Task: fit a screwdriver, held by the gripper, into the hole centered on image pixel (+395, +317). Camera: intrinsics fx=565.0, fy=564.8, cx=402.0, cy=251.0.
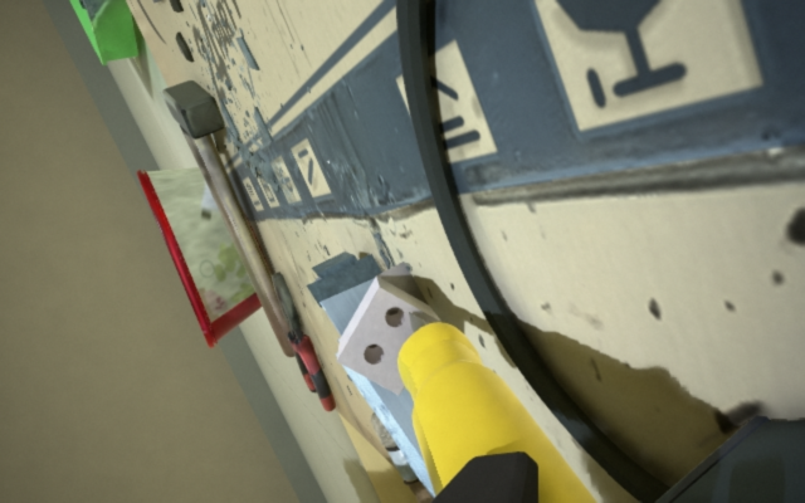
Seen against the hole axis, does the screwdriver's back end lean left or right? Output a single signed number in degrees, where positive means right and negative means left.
4

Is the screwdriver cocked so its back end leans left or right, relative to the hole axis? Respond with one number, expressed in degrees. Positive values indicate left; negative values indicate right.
-4

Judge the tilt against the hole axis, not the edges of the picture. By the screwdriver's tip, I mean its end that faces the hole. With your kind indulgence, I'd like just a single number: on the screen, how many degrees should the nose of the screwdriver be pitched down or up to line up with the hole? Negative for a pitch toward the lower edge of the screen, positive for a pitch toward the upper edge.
-7°

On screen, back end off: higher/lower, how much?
Lower, 7°

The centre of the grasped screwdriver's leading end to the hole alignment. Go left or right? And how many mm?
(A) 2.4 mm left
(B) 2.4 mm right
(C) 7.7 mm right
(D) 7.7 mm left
D

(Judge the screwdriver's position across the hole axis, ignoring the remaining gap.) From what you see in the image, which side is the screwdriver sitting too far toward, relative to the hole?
The right

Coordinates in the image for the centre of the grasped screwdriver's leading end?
(413, 316)

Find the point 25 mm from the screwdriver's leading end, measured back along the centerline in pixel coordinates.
(424, 337)

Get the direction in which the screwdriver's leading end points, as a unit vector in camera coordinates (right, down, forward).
[-0.14, -0.19, 0.97]

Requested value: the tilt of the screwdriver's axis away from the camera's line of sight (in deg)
20 degrees

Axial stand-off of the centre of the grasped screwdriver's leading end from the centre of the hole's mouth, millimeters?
Unclear from nearly end-on: roughly 0 to 6 mm. A side view would settle it.

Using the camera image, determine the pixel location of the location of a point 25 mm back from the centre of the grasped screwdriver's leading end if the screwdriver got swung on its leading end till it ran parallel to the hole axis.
(420, 328)

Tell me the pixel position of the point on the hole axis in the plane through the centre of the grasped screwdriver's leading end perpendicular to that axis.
(395, 317)

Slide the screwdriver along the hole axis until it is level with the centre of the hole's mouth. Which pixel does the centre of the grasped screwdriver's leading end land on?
(413, 316)
